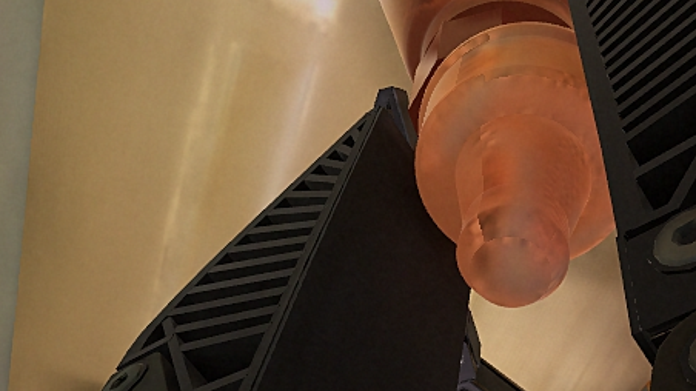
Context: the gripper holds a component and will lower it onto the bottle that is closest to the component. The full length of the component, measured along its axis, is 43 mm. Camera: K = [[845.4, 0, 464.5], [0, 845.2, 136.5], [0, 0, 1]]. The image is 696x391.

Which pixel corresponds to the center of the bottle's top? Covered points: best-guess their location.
(491,119)
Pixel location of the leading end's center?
(529,127)
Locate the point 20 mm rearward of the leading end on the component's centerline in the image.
(523,184)
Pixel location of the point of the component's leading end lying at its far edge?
(529,226)
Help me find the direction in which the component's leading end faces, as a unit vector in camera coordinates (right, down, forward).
[0.11, -0.37, 0.92]
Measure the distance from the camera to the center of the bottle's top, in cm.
12.7 cm
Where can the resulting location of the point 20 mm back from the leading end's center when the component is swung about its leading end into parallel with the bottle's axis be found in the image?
(534,205)
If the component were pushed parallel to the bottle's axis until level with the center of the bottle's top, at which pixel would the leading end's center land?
(529,118)
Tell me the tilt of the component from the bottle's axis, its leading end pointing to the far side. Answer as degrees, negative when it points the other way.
+9
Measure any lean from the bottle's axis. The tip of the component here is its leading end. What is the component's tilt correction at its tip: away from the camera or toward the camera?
The tip needs 9° toward the camera.
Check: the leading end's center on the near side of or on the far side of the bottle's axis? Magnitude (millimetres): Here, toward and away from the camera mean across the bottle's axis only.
0.0 mm
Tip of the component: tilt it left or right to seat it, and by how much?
Left by 4°
